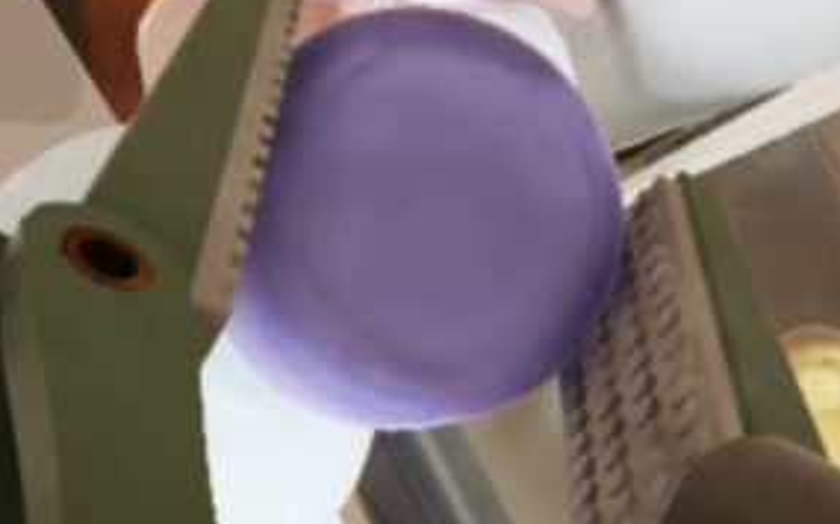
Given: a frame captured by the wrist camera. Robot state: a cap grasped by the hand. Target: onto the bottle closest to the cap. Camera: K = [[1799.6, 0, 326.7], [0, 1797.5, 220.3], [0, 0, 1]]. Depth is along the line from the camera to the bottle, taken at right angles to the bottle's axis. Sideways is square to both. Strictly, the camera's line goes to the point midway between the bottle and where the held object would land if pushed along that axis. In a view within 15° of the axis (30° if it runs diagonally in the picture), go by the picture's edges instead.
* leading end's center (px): (389,230)
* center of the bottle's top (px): (268,296)
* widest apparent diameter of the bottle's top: 319 px
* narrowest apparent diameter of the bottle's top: 294 px
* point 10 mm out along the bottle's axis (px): (296,280)
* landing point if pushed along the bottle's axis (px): (298,282)
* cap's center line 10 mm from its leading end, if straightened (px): (427,209)
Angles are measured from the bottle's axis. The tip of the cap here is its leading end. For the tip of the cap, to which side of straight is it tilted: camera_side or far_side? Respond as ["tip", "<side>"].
["tip", "far_side"]
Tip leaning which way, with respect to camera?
Away from the camera.
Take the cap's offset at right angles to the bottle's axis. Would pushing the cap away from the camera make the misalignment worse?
Yes
